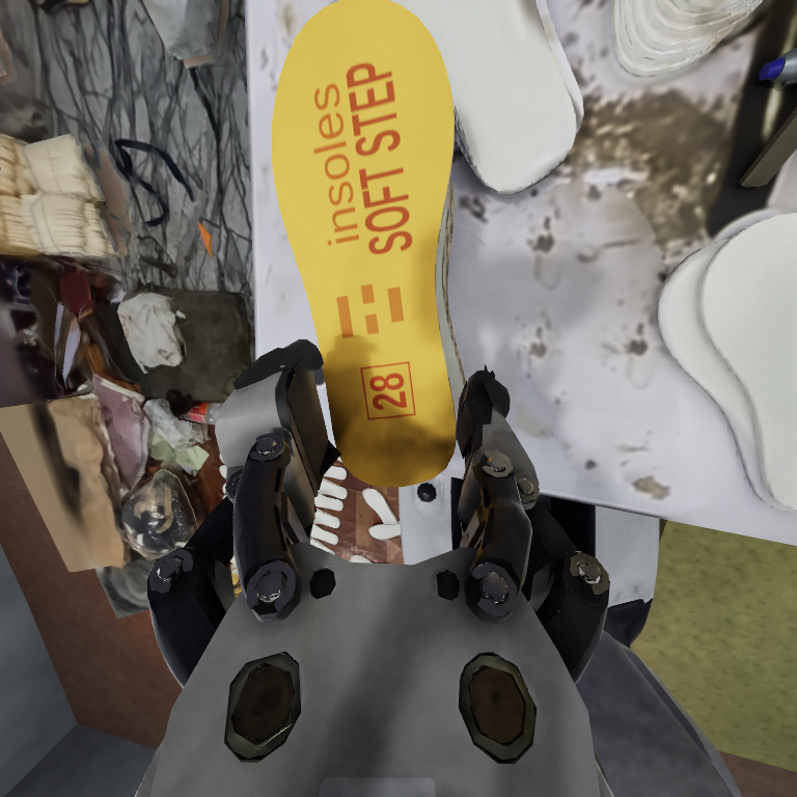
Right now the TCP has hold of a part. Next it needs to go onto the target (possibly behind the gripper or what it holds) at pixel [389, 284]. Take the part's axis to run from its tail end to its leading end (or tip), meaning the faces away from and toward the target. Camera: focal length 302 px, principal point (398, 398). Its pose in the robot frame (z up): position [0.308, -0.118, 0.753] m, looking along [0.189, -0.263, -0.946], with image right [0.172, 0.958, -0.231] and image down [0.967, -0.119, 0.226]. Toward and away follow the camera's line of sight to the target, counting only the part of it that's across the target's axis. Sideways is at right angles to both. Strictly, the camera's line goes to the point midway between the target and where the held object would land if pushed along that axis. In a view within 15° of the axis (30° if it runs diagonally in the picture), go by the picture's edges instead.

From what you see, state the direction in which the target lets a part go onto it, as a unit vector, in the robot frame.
[0.00, 0.00, -1.00]

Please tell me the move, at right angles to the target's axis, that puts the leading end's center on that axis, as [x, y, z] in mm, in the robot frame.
[0.6, -0.8, 0.0]

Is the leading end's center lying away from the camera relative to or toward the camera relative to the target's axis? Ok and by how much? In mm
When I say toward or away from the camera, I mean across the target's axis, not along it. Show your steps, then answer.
Leading end at (367, 270), target at (389, 284)
Gap along the axis ≈ 39.0 mm
Pushed straight on, it lands at (390, 282)
Its miss has a component of 0.5 px toward the camera
Scale that way ≈ 1.75 px/mm
Offset = 0.5 / 1.75 = 0.3 mm
So: toward, 0.3 mm

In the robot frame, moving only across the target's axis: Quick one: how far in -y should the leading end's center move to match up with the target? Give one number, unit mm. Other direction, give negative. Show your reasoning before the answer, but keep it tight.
Move down in the image ≈ 1.0 mm, along [0.80, -0.60, 0.00]
Move away from the camera ≈ 0.3 mm, along [-0.60, -0.80, 0.00]
y: 1.0 × -0.6 + 0.3 × -0.8 = -0.8 mm
So: 0.8

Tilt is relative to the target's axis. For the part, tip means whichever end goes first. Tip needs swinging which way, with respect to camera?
Toward the camera.

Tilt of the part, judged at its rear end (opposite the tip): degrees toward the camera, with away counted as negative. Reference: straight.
2°

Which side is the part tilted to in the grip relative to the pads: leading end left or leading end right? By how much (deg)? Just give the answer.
right, 8 degrees

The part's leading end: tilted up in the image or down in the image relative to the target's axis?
down

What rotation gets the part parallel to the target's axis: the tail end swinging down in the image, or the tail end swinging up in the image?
down
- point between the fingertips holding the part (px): (393, 380)
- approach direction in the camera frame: [0.23, -0.23, 0.95]
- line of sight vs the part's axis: 20 degrees
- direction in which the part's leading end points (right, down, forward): [0.14, -0.14, 0.98]
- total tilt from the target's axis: 7 degrees
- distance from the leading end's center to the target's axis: 1.0 mm
